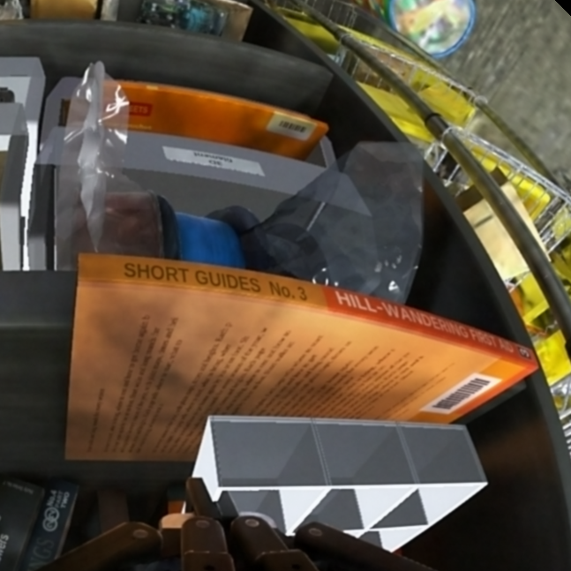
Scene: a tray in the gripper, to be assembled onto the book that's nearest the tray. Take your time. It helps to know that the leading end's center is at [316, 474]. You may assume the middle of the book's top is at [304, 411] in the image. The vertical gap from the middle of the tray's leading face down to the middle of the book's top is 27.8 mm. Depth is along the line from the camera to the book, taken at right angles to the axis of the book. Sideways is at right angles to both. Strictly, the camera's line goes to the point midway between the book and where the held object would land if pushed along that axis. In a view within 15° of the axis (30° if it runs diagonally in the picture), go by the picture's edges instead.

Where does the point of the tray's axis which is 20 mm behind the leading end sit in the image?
[324, 515]
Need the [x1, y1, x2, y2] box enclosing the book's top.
[65, 297, 526, 463]
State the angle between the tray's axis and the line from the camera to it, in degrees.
65°
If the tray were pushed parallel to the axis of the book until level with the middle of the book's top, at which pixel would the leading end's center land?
[305, 419]
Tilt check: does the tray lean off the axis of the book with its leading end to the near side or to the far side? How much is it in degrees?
far side, 11°
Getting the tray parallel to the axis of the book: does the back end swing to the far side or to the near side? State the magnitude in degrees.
far side, 11°
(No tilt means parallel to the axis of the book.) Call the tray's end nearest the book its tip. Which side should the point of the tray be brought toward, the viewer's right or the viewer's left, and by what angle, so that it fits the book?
The viewer's right, 2°
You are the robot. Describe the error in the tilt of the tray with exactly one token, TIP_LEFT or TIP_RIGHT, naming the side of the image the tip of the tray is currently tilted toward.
TIP_LEFT
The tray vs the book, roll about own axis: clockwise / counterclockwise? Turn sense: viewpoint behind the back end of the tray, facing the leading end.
counterclockwise
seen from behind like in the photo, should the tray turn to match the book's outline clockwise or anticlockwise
clockwise
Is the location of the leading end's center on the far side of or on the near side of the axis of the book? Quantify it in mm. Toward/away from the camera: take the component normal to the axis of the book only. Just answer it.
far side, 9.4 mm
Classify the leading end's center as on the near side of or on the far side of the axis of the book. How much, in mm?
far side, 9.4 mm
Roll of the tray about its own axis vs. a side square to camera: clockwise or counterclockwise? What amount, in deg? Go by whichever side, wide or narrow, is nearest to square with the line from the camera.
clockwise, 27°
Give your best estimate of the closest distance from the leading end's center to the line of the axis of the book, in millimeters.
9.4 mm
